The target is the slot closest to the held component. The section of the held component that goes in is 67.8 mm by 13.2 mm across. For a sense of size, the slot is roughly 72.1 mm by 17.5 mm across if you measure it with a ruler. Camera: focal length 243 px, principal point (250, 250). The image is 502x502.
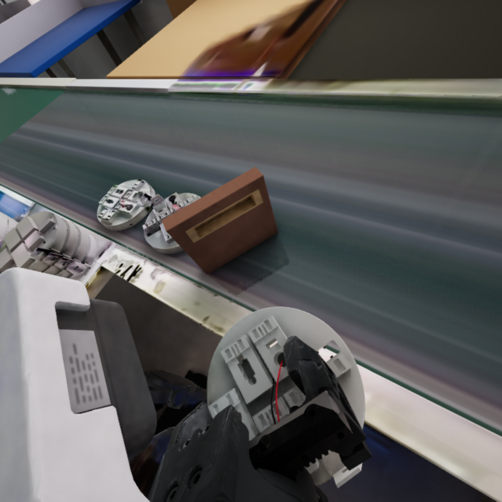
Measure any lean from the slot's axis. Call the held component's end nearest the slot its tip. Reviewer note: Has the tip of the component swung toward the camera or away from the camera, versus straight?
The tip has swung 4° toward the camera.
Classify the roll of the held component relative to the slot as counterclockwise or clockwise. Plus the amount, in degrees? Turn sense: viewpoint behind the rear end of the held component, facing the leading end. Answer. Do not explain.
6° counterclockwise
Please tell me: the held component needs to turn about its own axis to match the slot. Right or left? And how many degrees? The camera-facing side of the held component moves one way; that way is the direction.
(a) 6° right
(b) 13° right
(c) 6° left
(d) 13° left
a
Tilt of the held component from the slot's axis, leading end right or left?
Left
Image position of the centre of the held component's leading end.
(242, 320)
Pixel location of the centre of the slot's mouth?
(225, 216)
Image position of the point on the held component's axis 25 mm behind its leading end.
(259, 348)
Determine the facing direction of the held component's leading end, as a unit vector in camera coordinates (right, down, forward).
[-0.50, -0.71, 0.49]
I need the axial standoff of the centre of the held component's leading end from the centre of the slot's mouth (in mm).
110.4
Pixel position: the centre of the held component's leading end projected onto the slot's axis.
(278, 300)
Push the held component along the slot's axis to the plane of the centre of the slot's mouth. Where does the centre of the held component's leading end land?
(197, 229)
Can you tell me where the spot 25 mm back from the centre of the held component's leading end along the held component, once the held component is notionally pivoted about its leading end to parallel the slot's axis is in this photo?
(257, 349)
